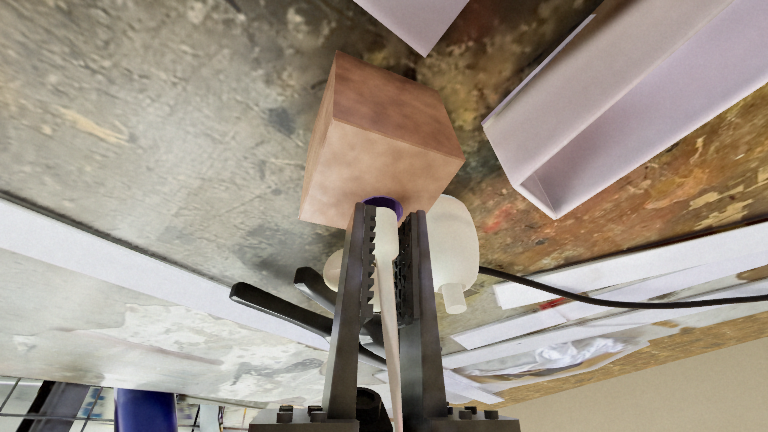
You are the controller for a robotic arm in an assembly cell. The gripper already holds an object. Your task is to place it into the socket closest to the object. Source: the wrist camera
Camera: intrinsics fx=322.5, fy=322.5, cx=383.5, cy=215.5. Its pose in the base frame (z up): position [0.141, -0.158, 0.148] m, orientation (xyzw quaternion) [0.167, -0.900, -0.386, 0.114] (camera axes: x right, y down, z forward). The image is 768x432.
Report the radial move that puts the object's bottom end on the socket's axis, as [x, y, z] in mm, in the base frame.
[-0.7, 1.8, 0.0]
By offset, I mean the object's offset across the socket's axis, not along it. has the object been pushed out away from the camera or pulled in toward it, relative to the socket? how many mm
pulled in toward the camera, 1.9 mm
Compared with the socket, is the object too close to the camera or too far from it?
Too close
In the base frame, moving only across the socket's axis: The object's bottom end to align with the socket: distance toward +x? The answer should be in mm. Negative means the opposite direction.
-0.7
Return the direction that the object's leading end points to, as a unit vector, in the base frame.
[0.00, 0.01, -1.00]
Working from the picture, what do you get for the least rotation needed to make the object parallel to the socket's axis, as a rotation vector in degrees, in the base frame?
[-1, 0, 0]
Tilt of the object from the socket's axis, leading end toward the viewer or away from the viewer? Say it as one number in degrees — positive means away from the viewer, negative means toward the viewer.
1
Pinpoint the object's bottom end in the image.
(379, 219)
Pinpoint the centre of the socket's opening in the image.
(378, 213)
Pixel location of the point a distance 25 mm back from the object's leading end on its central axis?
(384, 270)
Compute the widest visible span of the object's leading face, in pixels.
34 px
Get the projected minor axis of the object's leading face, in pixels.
23 px
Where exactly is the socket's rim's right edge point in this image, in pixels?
(401, 211)
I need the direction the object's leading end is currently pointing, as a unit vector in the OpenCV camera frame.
[-0.08, -0.72, 0.68]
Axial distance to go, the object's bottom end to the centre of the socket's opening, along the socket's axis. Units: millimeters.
5.2 mm
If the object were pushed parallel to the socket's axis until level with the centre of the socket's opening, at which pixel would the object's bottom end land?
(378, 210)
